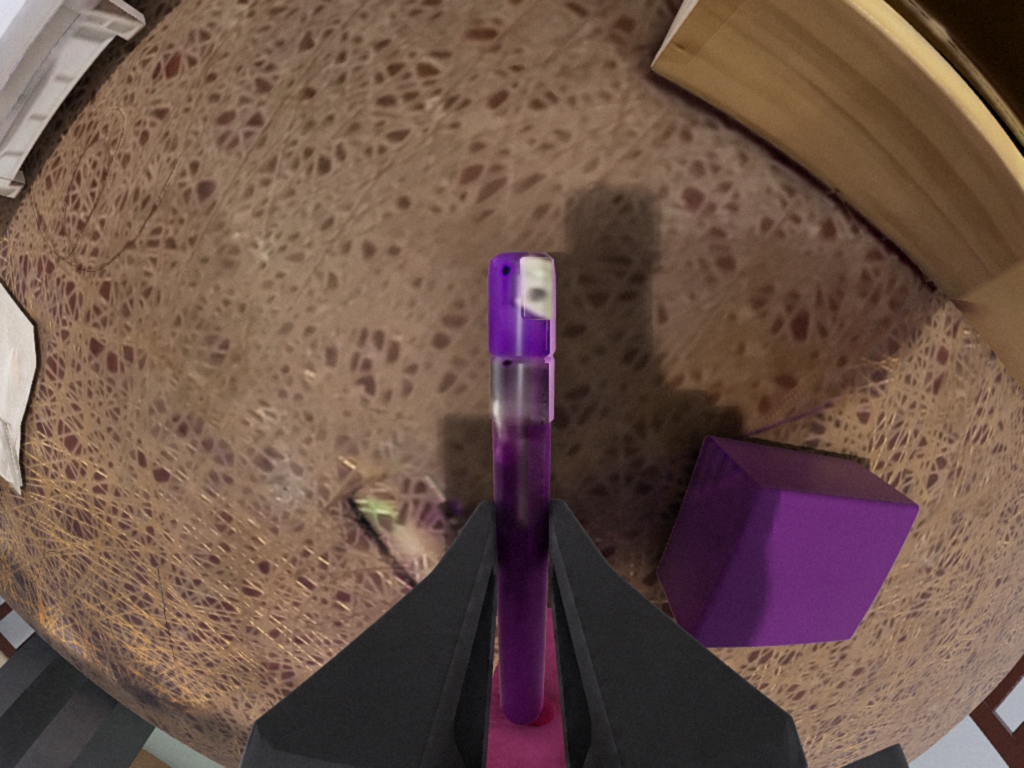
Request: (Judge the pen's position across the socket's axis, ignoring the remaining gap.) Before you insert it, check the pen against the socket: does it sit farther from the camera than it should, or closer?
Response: Closer
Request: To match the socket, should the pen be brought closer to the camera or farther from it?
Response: Farther
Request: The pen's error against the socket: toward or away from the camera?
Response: Toward
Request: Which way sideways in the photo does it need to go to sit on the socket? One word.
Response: right
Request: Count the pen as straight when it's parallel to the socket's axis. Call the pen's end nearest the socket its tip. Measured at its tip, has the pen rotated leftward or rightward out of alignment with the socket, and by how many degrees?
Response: Rightward, 4.5°
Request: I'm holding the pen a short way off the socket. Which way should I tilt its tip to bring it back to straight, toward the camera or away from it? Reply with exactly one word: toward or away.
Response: away
